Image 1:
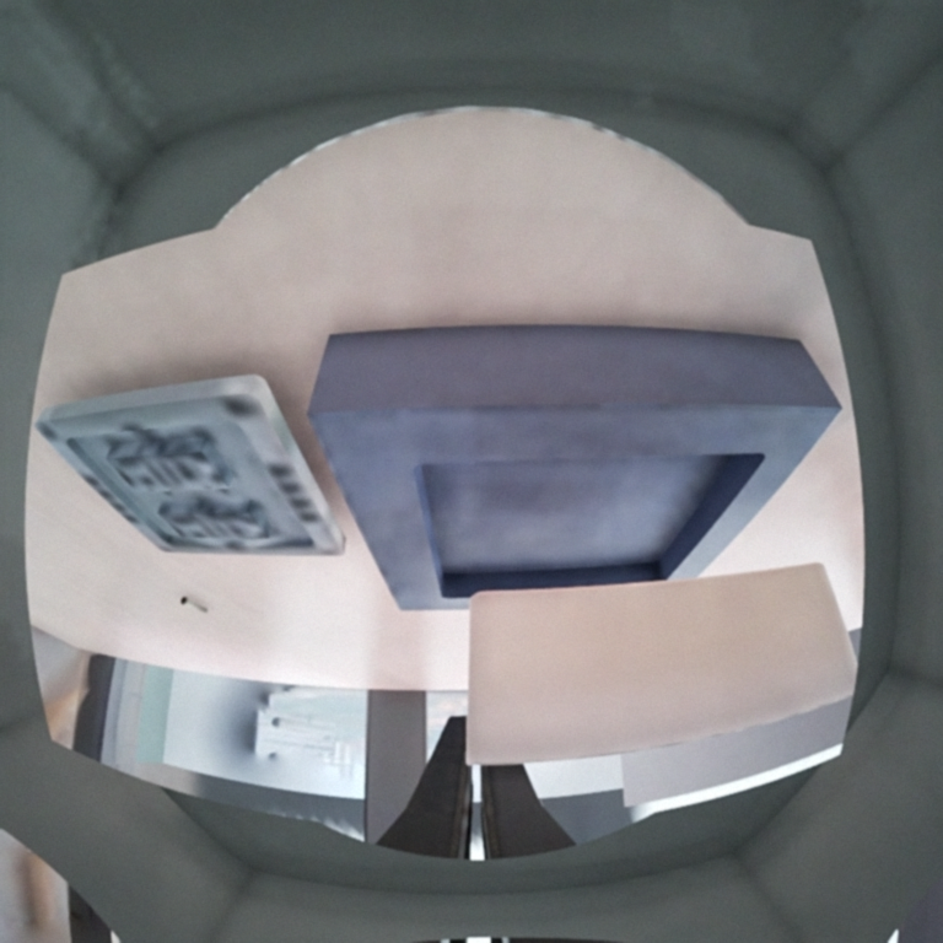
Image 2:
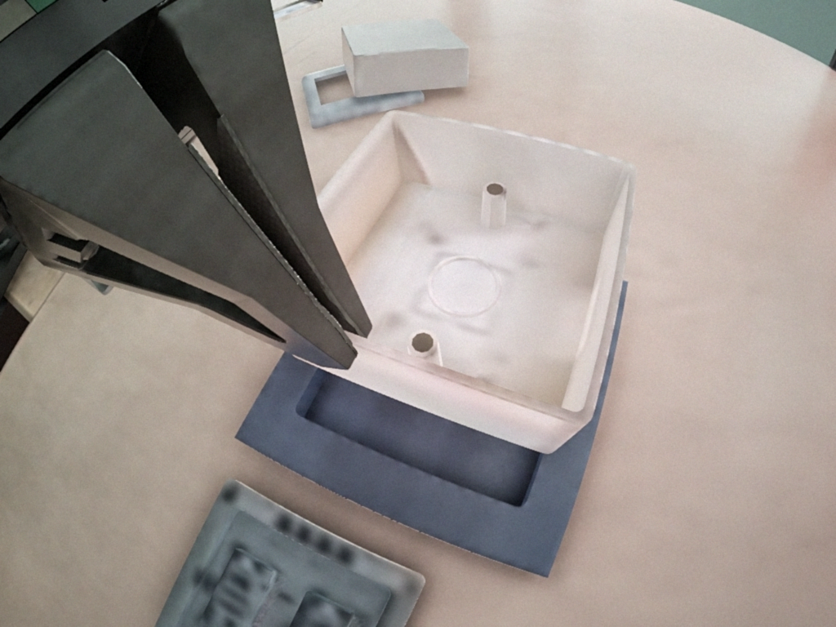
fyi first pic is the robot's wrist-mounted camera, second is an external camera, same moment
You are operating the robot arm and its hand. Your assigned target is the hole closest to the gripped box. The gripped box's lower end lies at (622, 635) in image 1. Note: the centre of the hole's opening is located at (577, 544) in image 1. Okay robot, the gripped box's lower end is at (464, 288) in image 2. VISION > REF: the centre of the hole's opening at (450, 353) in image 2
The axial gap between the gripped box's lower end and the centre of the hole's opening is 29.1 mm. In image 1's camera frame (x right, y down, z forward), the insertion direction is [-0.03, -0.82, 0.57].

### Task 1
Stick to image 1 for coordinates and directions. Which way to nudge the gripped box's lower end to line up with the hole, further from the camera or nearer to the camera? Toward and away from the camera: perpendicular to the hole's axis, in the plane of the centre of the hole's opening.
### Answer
nearer
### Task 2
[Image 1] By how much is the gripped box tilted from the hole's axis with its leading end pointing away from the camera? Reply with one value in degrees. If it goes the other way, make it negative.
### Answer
1
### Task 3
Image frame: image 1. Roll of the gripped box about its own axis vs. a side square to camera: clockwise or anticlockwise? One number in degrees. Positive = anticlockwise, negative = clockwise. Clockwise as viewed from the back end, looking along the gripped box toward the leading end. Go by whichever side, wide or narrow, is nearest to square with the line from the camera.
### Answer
-18
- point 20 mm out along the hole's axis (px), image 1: (585, 607)
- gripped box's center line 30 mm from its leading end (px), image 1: (635, 740)
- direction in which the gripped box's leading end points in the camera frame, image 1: [-0.01, -0.81, 0.58]
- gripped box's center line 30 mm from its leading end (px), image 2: (463, 224)
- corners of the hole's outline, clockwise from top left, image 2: (394, 237), (588, 297), (523, 509), (292, 412)
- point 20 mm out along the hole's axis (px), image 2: (449, 326)
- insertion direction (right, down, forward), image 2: [0.07, 0.52, 0.85]
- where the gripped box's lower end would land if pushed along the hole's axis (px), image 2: (462, 332)
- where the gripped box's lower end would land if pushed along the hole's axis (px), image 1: (607, 544)
